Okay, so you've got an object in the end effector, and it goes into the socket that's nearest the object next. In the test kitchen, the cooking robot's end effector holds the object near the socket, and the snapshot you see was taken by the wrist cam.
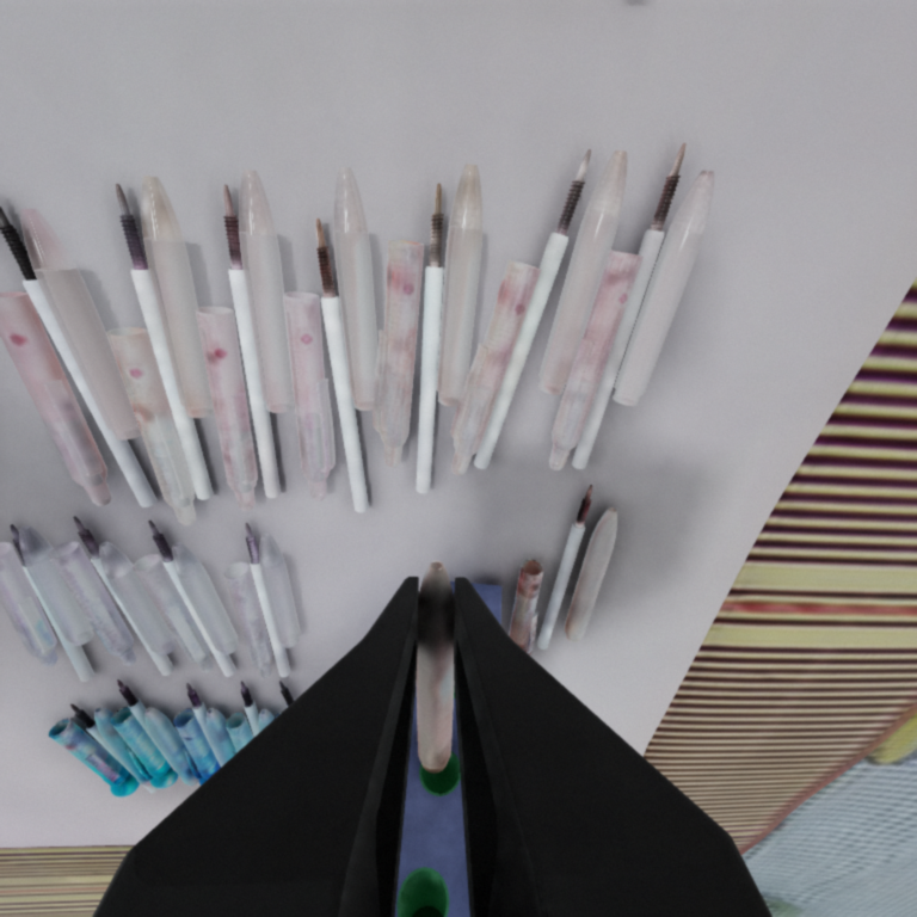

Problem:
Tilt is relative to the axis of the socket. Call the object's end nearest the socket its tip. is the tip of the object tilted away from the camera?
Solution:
no
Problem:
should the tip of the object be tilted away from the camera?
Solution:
yes
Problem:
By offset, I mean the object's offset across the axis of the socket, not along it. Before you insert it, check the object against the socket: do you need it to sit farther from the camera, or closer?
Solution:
Closer
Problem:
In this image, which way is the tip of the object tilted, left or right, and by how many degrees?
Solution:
Left, 2 degrees
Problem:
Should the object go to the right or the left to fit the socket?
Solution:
It should go to the right.
